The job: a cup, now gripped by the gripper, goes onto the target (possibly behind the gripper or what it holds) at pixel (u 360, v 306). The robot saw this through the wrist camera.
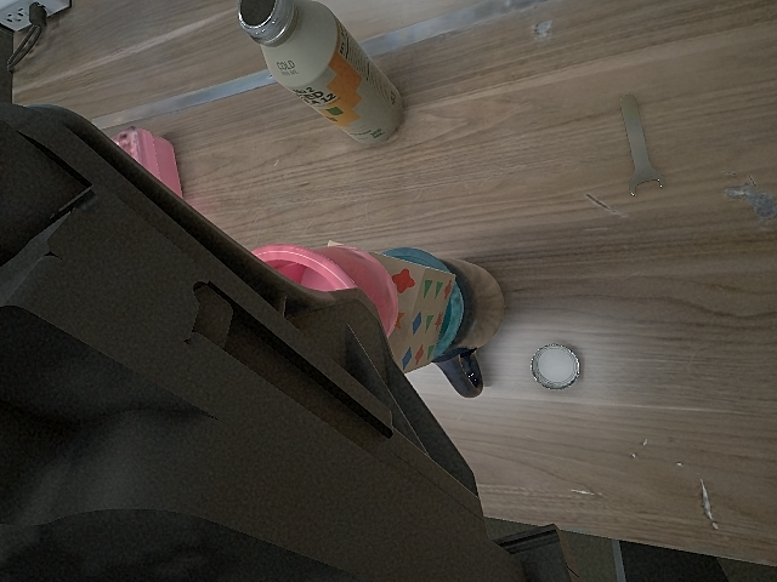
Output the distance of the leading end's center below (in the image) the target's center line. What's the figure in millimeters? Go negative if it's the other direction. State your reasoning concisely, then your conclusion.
Leading end at [347, 299], target at [360, 306]
Gap along the axis ≈ 15.0 mm
Pushed straight on, it lands at [361, 299]
Its miss has a component of 6.9 px toward the top of the picture
Scale that way ≈ 1.97 px/mm
Offset = 6.9 / 1.97 = 3.5 mm
Answer: -3.5
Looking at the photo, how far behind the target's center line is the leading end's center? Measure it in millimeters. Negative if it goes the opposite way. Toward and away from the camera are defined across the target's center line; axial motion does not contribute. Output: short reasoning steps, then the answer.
Leading end at [347, 299], target at [360, 306]
Gap along the axis ≈ 15.0 mm
Pushed straight on, it lands at [361, 299]
Its miss has a component of 1.5 px toward the viewer
Scale that way ≈ 1.76 px/mm
Offset = 1.5 / 1.76 = 0.9 mm
Answer: -0.9
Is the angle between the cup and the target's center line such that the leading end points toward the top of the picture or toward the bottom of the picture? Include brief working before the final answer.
Leading end at [347, 299]
10 mm back along its center line: [337, 306]
If it were straight, that would be at [336, 298]
The difference has a component of 7.1 px toward the bottom of the picture
At about 2.2 px/mm, that's 7.1 / 2.2 = 3.2 mm
Its back end leans asin(3.2 / 10) = 19° that way, so its leading end points toward the top of the picture
Answer: Up
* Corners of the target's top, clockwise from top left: [328, 239], [426, 266], [394, 379], [301, 341]
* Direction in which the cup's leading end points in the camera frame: [0.38, -0.29, 0.88]
